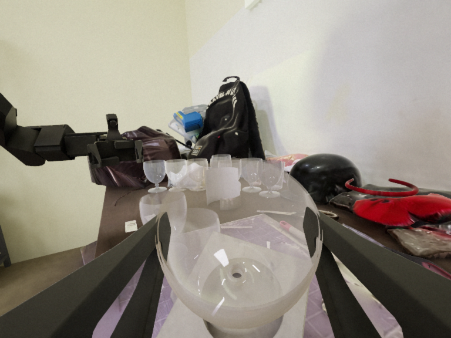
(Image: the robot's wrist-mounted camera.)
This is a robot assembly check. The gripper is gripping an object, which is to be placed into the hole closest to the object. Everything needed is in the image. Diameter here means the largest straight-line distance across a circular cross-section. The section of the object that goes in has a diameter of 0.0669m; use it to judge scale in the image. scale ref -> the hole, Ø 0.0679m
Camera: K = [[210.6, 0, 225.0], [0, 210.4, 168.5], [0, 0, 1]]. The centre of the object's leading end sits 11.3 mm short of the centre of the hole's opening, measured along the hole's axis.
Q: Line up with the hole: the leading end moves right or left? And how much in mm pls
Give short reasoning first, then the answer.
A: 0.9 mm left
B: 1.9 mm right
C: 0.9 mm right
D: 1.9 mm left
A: Leading end at x=236, y=282, hole at x=241, y=297
Gap along the axis ≈ 11.3 mm
Pushed straight in, it lands at x=237, y=288
Its miss has a component of 2.3 px left
Scale that way ≈ 1.2 px/mm
Offset = 2.3 / 1.2 = 1.9 mm
=> B
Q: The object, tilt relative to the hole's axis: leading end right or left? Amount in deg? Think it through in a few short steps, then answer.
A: Leading end at x=236, y=282
50 mm back along its center line: x=237, y=260
If it were straight, that would be at x=231, y=250
The difference has a component of 4.0 px right
At about 1.54 px/mm, that's 4.0 / 1.54 = 2.6 mm
Its back end leans asin(2.6 / 50) = 3° that way, so its leading end points left
=> 3 degrees left
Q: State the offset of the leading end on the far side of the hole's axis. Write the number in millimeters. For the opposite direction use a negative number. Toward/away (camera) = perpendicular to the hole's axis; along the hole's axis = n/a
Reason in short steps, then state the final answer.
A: Leading end at x=236, y=282, hole at x=241, y=297
Gap along the axis ≈ 11.3 mm
Pushed straight in, it lands at x=237, y=288
Its miss has a component of 9.3 px to the far side
Scale that way ≈ 1.31 px/mm
Offset = 9.3 / 1.31 = 7.1 mm
=> +7.1
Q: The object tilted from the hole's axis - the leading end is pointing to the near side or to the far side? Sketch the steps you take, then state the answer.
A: Leading end at x=236, y=282
50 mm back along its center line: x=237, y=260
If it were straight, that would be at x=231, y=250
The difference has a component of 10.3 px to the near side
At about 1.46 px/mm, that's 10.3 / 1.46 = 7.1 mm
Its back end leans asin(7.1 / 50) = 8° that way, so its leading end points to the far side
=> Far side
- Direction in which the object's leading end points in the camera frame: [0.04, 0.68, 0.73]
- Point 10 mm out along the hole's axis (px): x=240, y=292
